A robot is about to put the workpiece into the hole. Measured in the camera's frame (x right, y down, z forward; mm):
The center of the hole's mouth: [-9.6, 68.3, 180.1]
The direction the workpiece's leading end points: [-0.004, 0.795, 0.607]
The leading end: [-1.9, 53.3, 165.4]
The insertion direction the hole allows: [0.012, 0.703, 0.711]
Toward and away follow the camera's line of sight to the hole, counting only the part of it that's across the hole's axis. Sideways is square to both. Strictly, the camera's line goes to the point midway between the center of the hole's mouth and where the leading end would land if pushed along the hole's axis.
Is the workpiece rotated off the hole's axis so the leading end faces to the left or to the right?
Left
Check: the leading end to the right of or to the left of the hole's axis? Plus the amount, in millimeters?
8 mm right
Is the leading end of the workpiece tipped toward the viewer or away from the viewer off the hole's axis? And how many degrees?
7.8° toward
